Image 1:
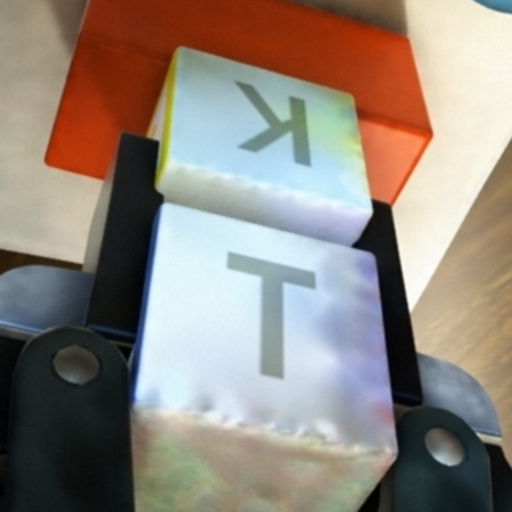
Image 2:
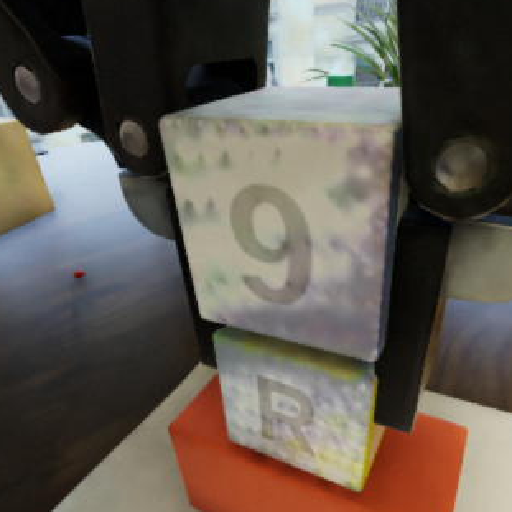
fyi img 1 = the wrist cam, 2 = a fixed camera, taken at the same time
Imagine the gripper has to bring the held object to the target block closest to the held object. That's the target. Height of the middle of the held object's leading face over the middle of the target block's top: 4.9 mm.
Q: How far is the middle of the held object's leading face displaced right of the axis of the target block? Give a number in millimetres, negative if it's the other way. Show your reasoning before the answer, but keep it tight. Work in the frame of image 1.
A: Leading end at (236, 298), target block at (239, 261)
Gap along the axis ≈ 4.9 mm
Pushed straight on, it lands at (237, 272)
Its miss has a component of 1.9 px left
Scale that way ≈ 7.07 px/mm
Offset = 1.9 / 7.07 = 0.3 mm
So: -0.3
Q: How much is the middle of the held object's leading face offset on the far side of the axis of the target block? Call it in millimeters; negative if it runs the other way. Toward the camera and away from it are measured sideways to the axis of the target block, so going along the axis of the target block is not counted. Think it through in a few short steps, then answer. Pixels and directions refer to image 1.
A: Image 1: leading end at (236, 298), target block at (239, 261)
Image 2: leading end at (318, 292), target block at (320, 308)
Let g be the gap along the axis, d the offset away from image 1's camera, and s the offset to the right in image 1
s ≈ -0.3 mm
In image 1 it looks 5.0 mm out along the axis: 0.71 g + 0.7 d = 5.0
In image 2 it looks 2.7 mm out along the axis: 0.82 g - 0.56 d - 0.05 s = 2.7
Solving: g = 4.8 mm, d = 2.3 mm
So: 2.3
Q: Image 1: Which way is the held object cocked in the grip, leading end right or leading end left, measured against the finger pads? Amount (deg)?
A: 0°
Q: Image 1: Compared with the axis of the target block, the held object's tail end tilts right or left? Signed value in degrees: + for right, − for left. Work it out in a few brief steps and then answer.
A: Leading end at (236, 298)
30 mm back along its center line: (229, 497)
If it were straight, that would be at (233, 497)
The difference has a component of 4.6 px left
At about 8.85 px/mm, that's 4.6 / 8.85 = 0.5 mm
Its tail end leans asin(0.5 / 30) = 1° that way, so its leading end points right
So: -1
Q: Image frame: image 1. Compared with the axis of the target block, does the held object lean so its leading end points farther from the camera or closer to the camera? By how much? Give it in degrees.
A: 0°
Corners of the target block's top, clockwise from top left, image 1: (165, 158), (377, 213), (301, 348), (111, 306)
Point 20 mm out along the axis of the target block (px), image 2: (321, 205)
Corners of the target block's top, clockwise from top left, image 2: (208, 333), (285, 259), (417, 286), (374, 382)
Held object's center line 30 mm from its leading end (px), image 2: (315, 105)
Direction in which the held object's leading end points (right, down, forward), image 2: [0.04, 0.83, 0.56]
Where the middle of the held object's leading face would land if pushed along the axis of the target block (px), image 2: (317, 315)
